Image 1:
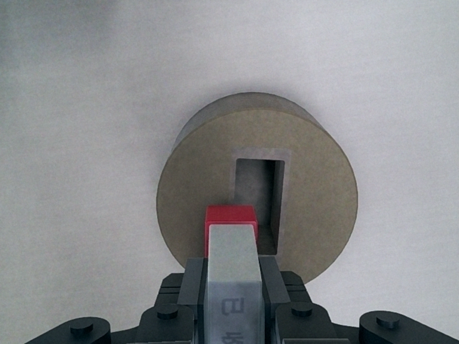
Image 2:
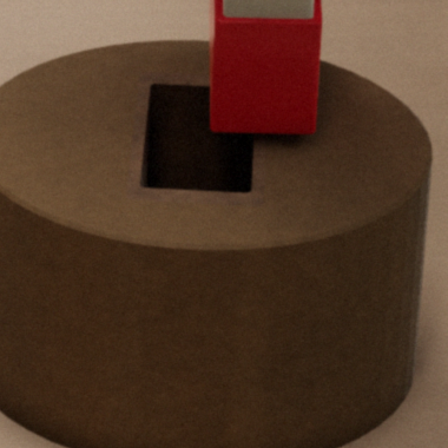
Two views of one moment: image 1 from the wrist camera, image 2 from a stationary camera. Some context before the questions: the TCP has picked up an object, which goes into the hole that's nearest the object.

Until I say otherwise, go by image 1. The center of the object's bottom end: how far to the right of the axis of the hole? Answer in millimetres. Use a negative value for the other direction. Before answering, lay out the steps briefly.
Leading end at (229,253), hole at (257,208)
Gap along the axis ≈ 4.1 mm
Pushed straight in, it lands at (229,248)
Its miss has a component of 30.8 px left
Scale that way ≈ 2.6 px/mm
Offset = 30.8 / 2.6 = 11.8 mm
So: -11.8
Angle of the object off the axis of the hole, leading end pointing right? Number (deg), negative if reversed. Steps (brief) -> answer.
Leading end at (229,253)
50 mm back along its center line: (233,314)
If it were straight, that would be at (231,334)
The difference has a component of 3.7 px right
At about 3.55 px/mm, that's 3.7 / 3.55 = 1.0 mm
Its tail end leans asin(1.0 / 50) = 1° that way, so its leading end points left
So: -1
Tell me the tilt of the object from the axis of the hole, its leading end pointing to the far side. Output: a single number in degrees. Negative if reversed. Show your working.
If it were straight, the object would be seen about 27° from end-on
It's seen about 20° from end-on
Its tail end leans 27 - 20 = 7° to the near side, so its leading end points to the far side
So: +7
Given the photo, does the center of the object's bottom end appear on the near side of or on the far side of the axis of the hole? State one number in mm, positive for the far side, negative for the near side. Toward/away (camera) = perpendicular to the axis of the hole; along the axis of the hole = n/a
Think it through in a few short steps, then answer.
Image 1: leading end at (229,253), hole at (257,208)
Image 2: leading end at (260,72), hole at (199,136)
Let g be the gap along the axis, d the offset away from image 1's camera, and s the offset to the right in image 1
s ≈ -11.9 mm
In image 1 it looks 15.3 mm out along the axis: 0.37 g + 0.93 d + 0.08 s = 15.3
In image 2 it looks 11.4 mm out along the axis: 0.9 g + 0.44 d - 0.05 s = 11.4
Solving: g = 4.3 mm, d = 15.8 mm
So: +15.8
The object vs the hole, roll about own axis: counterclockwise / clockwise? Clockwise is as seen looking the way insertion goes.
Counterclockwise
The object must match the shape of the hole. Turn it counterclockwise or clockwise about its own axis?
Clockwise
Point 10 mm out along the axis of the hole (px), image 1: (259,218)
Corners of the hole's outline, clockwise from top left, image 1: (236,158), (285,160), (276,255), (231,253)
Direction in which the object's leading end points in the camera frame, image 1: [-0.02, -0.18, 0.98]
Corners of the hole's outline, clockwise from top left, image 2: (150,83), (256,88), (251,193), (139,187)
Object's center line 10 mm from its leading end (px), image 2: (263,21)
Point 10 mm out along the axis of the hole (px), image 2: (202,82)
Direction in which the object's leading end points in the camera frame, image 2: [0.00, 0.81, 0.59]
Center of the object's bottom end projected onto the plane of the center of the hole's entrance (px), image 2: (259,94)
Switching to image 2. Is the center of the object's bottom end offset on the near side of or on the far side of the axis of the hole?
Far side
